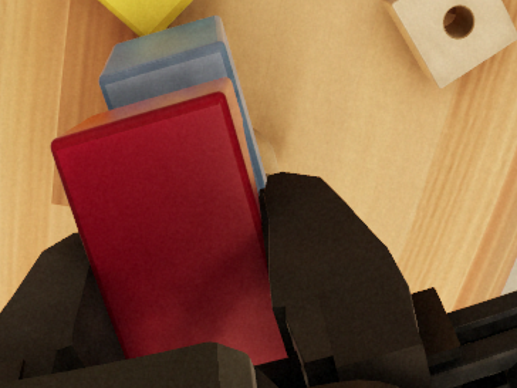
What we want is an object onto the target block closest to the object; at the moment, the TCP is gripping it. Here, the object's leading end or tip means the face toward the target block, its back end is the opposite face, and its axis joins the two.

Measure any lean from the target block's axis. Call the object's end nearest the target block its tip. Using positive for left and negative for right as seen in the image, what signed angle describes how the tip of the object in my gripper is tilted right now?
-4°
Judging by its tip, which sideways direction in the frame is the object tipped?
Right
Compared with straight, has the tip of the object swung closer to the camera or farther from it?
farther
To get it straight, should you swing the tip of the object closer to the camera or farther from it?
closer
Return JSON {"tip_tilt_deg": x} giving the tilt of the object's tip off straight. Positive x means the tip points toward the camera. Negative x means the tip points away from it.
{"tip_tilt_deg": -12}
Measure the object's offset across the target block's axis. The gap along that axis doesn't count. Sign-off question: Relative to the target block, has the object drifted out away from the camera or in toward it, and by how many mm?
Out away from the camera, 5.0 mm
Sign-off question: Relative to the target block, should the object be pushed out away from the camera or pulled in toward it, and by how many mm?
In toward the camera, 5.0 mm
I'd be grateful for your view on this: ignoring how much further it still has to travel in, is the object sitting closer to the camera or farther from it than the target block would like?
farther
